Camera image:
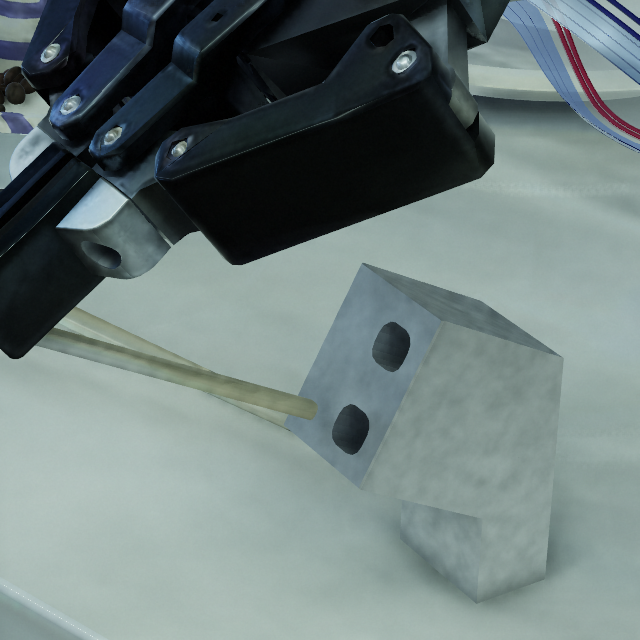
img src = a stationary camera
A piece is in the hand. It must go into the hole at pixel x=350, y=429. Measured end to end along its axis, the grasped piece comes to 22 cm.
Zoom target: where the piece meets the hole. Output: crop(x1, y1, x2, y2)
crop(220, 320, 430, 530)
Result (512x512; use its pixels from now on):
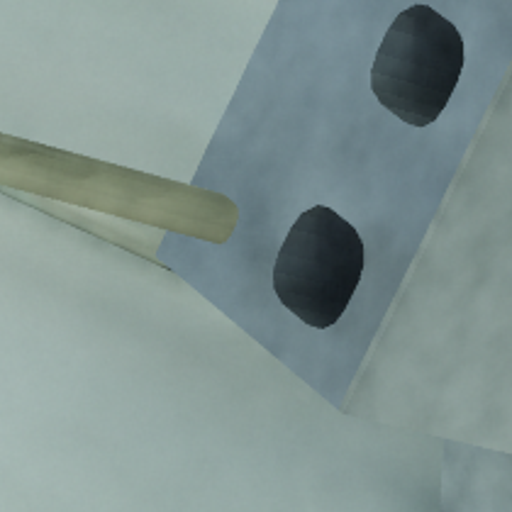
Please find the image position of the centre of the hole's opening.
[318, 267]
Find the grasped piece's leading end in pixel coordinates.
[219, 218]
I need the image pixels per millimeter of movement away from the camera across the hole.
7.4
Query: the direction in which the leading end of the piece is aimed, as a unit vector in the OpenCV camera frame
[0.73, 0.23, 0.64]
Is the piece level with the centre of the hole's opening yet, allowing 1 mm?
No
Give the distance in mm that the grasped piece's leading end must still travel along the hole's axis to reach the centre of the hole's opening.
6.4 mm
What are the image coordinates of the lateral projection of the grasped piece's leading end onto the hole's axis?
[267, 254]
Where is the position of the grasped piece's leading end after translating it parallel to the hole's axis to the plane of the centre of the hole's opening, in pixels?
[269, 231]
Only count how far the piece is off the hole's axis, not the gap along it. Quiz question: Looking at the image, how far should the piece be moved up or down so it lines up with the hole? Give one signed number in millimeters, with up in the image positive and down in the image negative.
-2.1 mm
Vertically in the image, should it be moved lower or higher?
Lower
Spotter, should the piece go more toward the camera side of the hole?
Yes
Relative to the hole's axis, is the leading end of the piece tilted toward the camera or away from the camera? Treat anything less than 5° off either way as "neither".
neither
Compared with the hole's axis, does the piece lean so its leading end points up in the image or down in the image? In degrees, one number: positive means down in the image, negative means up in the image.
1
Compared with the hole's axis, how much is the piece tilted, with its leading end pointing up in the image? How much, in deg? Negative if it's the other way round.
-1
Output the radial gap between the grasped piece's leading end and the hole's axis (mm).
7.9 mm
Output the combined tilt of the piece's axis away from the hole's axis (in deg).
1°
